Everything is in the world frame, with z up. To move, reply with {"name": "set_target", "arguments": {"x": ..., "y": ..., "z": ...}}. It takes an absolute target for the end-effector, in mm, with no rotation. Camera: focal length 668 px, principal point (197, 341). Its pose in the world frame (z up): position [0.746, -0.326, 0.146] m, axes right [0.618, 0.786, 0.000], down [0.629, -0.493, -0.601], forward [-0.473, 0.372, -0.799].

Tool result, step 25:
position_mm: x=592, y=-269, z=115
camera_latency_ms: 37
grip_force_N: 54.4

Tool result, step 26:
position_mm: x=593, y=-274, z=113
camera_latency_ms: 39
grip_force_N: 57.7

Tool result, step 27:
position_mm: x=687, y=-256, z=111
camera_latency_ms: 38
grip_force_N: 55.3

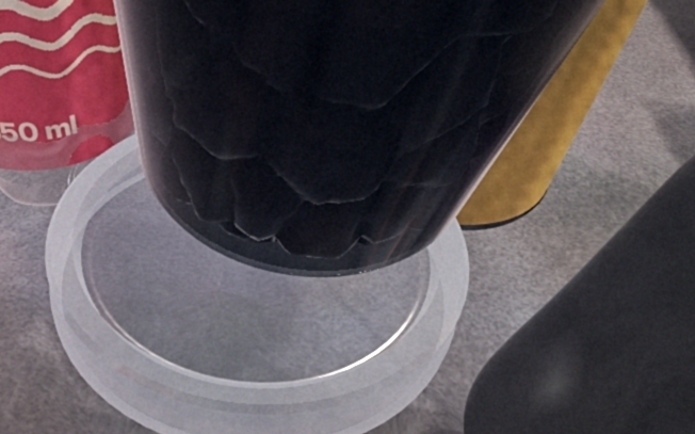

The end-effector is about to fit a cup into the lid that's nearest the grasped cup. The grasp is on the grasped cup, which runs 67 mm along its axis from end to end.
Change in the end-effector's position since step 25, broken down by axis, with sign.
x=95, y=13, z=-4
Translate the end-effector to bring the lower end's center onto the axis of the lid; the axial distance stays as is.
{"name": "set_target", "arguments": {"x": 688, "y": -266, "z": 111}}
